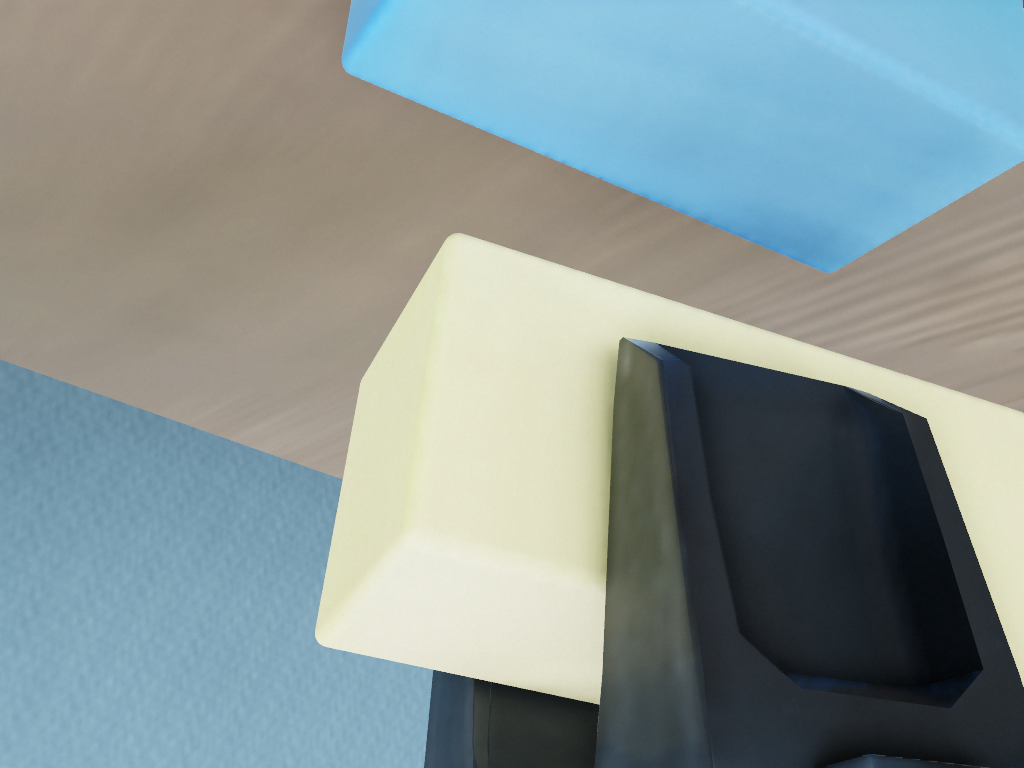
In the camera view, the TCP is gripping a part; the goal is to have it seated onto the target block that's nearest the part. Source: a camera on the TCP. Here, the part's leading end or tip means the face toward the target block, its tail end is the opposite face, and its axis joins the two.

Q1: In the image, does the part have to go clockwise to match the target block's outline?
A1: Yes.
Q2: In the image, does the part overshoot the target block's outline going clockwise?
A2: No.
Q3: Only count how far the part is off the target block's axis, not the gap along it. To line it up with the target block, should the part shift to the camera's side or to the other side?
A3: the camera's side
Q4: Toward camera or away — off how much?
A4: 20.6 mm away from the camera.
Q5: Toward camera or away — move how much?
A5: 20.6 mm toward the camera.
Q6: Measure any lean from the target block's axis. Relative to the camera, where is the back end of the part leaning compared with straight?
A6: Toward the camera
